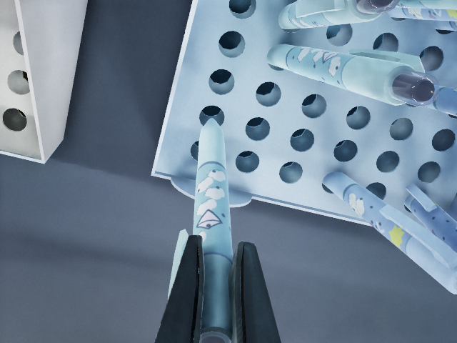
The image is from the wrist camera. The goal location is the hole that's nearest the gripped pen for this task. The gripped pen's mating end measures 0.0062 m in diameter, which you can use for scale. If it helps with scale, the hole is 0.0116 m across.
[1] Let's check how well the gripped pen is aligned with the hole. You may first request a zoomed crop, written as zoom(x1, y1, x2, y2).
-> zoom(160, 70, 260, 170)
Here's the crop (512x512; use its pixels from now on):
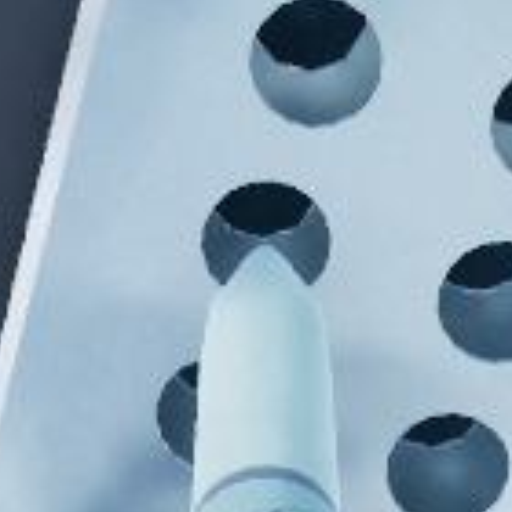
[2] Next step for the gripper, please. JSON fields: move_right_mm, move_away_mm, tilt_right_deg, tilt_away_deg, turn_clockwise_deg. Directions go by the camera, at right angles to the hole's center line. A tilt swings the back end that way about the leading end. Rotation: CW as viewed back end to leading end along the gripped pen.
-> {"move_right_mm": 0.1, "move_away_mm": 2.0, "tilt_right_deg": 0, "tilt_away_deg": -6, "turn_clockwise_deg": 0}
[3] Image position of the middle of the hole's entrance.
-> (266, 243)
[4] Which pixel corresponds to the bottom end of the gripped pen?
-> (265, 257)
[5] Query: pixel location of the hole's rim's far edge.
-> (266, 306)
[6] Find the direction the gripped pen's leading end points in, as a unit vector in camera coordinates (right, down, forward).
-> [-0.03, -0.47, 0.88]
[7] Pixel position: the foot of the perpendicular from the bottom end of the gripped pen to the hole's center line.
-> (266, 280)
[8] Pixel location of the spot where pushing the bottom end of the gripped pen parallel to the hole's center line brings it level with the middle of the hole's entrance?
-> (265, 222)
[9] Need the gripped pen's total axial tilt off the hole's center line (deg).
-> 6
